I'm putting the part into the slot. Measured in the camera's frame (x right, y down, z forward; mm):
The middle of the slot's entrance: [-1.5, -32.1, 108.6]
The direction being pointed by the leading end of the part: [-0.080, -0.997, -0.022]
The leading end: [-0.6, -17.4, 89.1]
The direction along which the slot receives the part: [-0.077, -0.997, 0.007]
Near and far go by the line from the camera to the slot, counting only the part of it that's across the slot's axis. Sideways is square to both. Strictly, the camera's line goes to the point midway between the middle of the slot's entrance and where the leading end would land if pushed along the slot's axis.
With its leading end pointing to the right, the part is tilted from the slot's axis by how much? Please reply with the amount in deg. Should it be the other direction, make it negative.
0
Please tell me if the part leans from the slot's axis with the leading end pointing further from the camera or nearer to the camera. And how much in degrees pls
2 deg nearer
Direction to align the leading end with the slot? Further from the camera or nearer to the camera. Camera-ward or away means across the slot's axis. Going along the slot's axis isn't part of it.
further
